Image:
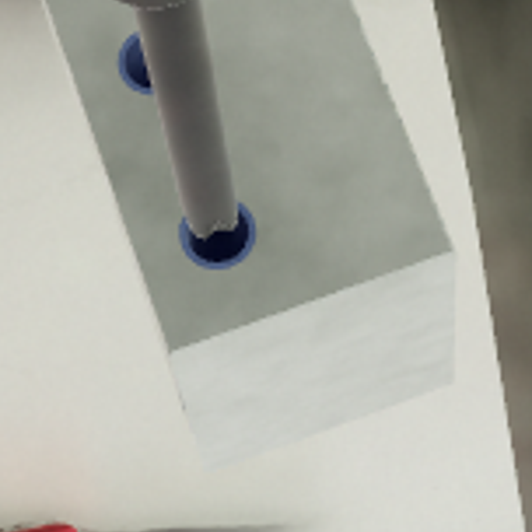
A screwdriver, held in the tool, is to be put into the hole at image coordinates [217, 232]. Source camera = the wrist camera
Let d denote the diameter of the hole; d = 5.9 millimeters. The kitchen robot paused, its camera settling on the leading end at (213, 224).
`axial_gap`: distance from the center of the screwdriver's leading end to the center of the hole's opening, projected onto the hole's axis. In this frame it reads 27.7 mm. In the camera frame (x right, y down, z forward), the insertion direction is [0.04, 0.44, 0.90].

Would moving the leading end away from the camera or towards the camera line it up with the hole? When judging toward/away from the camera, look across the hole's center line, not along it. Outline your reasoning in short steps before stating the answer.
Leading end at (213, 224), hole at (217, 232)
Gap along the axis ≈ 27.7 mm
Pushed straight in, it lands at (236, 328)
Its miss has a component of 97.4 px towards the camera
Scale that way ≈ 10.1 px/mm
Offset = 97.4 / 10.1 = 9.6 mm
So: Away
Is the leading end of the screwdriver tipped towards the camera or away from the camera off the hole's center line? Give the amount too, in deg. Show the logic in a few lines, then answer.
If it were straight, the screwdriver would be seen about 21° from end-on
It's seen about 15° from end-on
Its rear end leans 21 - 15 = 6° towards the camera, so its leading end points away from the camera
So: Away, 6°
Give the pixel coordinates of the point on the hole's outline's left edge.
(187, 239)
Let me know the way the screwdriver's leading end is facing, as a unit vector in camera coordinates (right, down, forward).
[0.01, 0.35, 0.94]
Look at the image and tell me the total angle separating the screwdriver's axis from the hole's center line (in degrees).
6°
